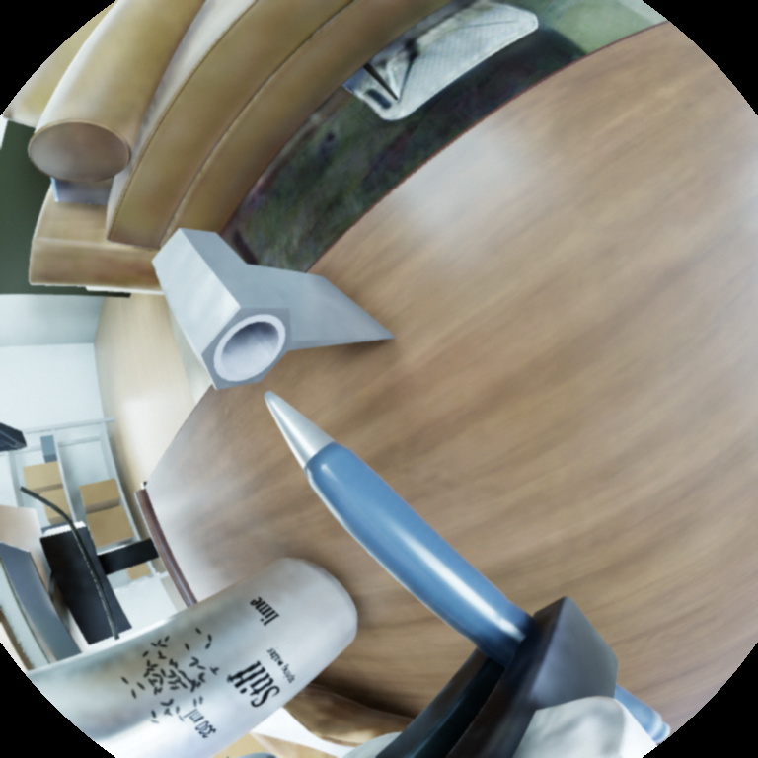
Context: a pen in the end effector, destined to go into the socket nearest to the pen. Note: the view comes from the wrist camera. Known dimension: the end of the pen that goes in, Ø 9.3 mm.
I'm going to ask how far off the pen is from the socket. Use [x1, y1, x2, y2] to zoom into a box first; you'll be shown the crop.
[110, 260, 400, 550]
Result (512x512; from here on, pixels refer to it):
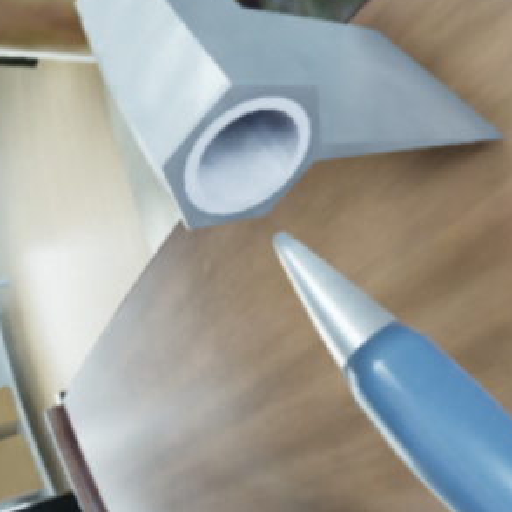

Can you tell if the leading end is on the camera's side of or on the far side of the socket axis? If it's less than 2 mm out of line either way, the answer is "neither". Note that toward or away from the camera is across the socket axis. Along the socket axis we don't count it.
neither

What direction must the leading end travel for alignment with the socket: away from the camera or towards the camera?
Towards

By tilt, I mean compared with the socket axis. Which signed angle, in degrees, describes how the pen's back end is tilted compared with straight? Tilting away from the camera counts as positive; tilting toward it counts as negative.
+6°

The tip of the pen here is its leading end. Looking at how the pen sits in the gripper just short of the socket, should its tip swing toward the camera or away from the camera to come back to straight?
Its tip should swing 6° away from the camera.

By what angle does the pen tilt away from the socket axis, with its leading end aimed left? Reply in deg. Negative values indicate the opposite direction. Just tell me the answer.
+1

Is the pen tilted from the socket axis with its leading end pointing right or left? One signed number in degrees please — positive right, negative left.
-1

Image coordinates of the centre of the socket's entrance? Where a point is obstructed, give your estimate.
(249, 158)

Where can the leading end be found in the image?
(276, 234)

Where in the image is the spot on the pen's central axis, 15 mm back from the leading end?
(371, 346)

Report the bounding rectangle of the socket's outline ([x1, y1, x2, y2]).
[196, 108, 299, 204]

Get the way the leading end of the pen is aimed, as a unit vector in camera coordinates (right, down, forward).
[-0.69, -0.68, 0.26]

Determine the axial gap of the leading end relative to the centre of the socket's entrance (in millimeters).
9.4

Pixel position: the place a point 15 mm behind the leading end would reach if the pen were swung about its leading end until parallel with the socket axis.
(366, 345)

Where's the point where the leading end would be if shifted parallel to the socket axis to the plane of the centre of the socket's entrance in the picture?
(233, 176)
